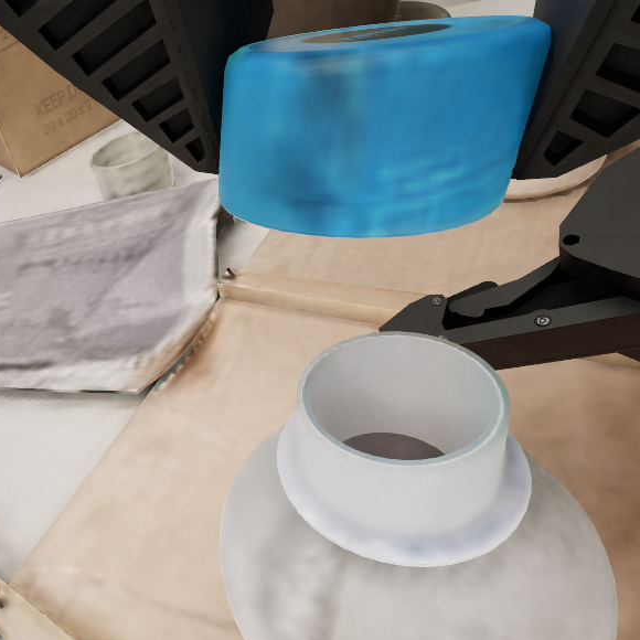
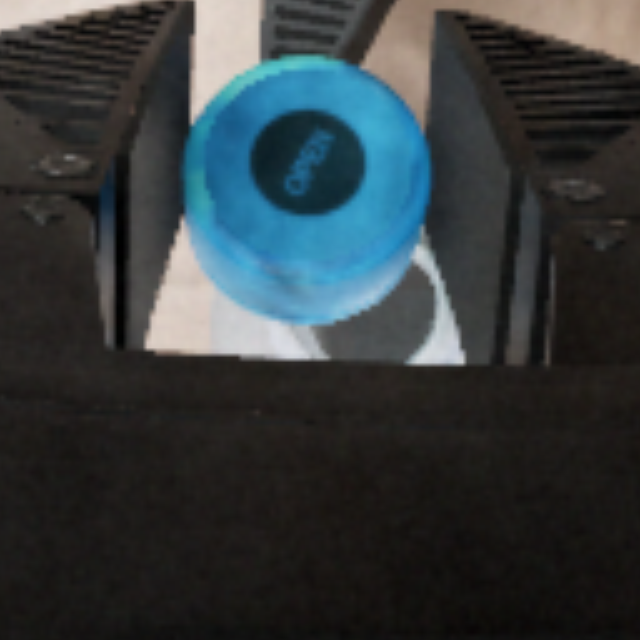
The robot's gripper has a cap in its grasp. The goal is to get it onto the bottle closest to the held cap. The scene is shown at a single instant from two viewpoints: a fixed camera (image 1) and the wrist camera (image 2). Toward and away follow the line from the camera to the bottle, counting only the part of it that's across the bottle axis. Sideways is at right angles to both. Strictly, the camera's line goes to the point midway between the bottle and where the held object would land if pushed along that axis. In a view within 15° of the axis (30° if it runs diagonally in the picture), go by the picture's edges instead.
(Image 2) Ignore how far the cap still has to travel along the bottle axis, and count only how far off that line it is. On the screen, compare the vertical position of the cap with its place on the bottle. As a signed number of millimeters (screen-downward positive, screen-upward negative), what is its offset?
-10 mm
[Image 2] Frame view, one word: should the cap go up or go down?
down
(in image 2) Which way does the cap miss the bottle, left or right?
left
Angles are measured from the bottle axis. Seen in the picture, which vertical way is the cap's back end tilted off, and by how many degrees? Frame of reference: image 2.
Up, 14°
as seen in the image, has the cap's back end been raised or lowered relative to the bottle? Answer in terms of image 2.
it's been raised.
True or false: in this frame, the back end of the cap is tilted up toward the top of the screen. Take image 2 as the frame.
True
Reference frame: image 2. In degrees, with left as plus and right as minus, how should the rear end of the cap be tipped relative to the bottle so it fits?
+8°
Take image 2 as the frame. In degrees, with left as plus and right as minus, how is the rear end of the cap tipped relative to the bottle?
-8°
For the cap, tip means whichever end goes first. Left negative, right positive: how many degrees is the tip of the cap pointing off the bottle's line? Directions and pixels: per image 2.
-8°
